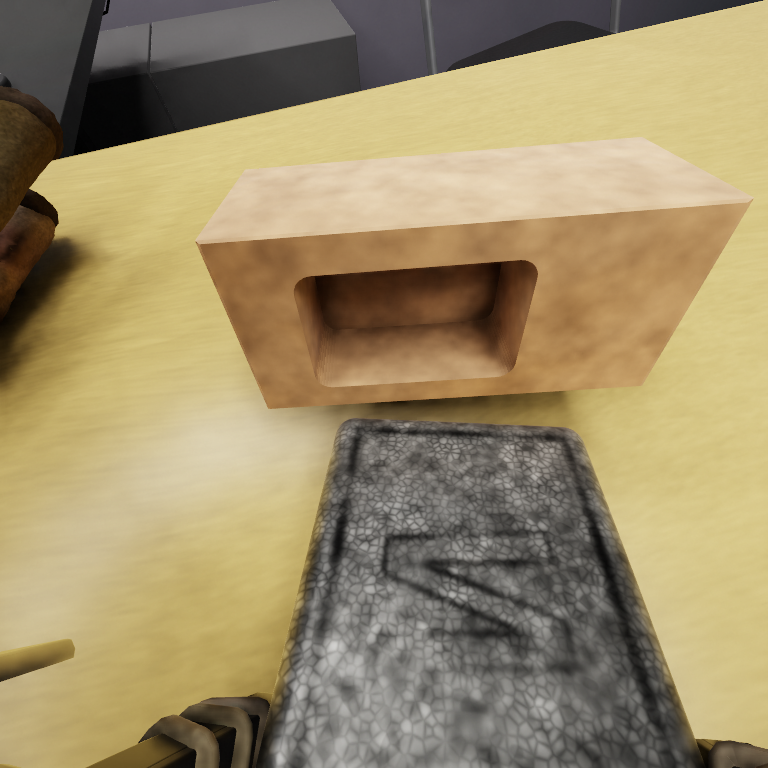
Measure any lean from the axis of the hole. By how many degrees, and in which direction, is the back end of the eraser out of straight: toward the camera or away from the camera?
5°, toward the camera

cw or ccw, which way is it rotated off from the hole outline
cw

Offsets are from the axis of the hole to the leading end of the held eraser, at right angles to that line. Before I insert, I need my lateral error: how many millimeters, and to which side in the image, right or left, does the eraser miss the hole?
3.7 mm, right

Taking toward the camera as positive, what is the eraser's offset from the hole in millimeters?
-20.7 mm

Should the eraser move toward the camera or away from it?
toward

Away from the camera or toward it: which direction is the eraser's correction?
Toward the camera.

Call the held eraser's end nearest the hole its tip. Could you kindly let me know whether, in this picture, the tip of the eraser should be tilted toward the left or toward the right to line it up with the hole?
The tip should be tilted toward the left.
